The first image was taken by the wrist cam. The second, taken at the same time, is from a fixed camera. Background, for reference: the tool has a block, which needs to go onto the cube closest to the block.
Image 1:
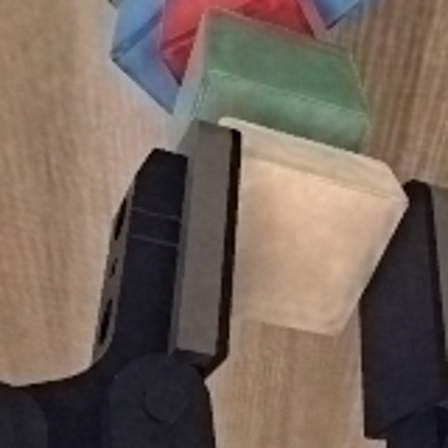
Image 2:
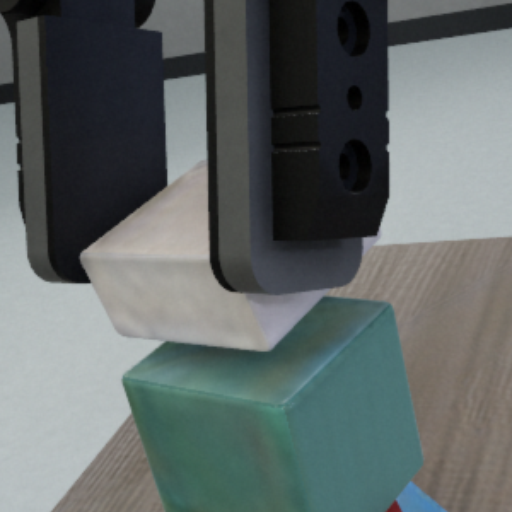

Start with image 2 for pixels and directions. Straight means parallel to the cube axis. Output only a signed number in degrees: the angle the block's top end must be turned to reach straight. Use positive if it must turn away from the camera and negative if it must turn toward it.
2

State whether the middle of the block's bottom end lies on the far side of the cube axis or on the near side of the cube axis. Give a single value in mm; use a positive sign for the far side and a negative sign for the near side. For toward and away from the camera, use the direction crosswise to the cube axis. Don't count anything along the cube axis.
+5.6

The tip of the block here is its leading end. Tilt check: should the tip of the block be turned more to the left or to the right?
left

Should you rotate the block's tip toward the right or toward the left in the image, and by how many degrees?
Toward the left, 8°

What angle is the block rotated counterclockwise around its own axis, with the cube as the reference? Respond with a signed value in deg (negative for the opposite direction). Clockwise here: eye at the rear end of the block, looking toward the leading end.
-3

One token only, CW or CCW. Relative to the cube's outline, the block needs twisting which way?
CCW
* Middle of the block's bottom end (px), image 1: (275, 208)
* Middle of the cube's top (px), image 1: (265, 166)
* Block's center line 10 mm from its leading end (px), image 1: (285, 239)
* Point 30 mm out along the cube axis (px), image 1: (276, 278)
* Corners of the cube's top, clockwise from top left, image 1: (205, 69), (377, 119), (316, 249), (159, 212)
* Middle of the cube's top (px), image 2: (256, 336)
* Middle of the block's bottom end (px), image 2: (250, 288)
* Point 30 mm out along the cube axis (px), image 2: (205, 138)
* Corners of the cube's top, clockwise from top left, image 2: (112, 375), (234, 283), (398, 298), (284, 407)
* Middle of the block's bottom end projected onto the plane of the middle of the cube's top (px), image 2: (257, 319)
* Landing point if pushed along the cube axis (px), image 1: (273, 192)
